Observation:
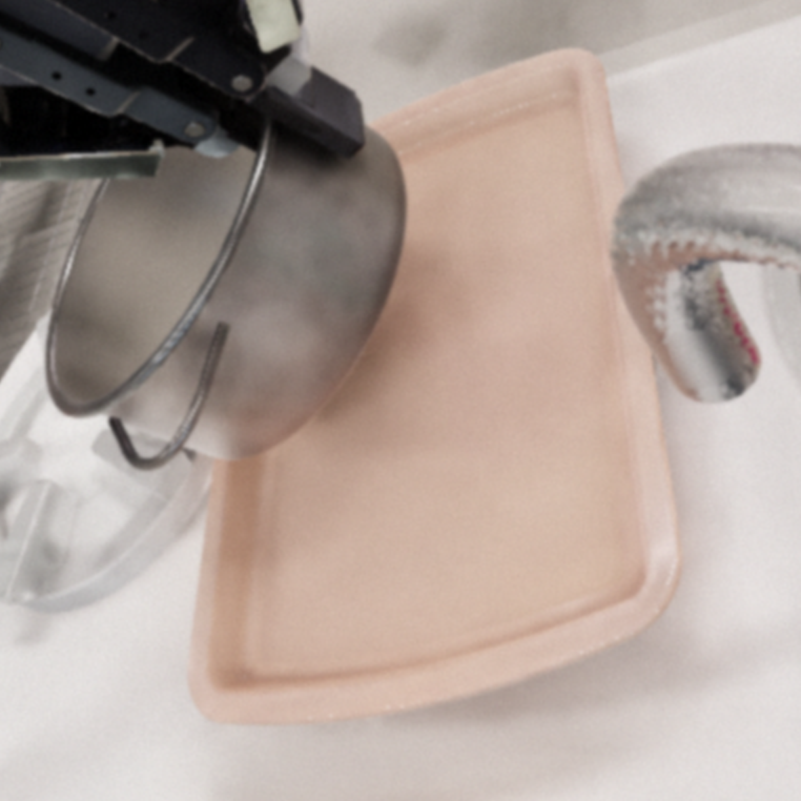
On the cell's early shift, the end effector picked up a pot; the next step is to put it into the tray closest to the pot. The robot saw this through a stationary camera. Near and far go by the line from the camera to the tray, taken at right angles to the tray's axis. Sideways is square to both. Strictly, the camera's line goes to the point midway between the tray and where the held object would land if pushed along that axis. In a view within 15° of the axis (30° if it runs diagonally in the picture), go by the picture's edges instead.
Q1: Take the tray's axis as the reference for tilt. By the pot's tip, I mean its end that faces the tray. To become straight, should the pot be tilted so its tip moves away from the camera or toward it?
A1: It should be tilted so its tip moves away from the camera.

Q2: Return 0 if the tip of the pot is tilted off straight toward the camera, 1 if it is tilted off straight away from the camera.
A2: 0

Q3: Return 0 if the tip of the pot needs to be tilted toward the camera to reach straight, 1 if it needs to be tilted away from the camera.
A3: 1

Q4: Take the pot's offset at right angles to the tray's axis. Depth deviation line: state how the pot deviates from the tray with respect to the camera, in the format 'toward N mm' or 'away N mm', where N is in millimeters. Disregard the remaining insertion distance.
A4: away 27 mm

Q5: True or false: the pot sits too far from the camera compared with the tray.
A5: True

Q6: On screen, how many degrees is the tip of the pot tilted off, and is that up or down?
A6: 14°, up
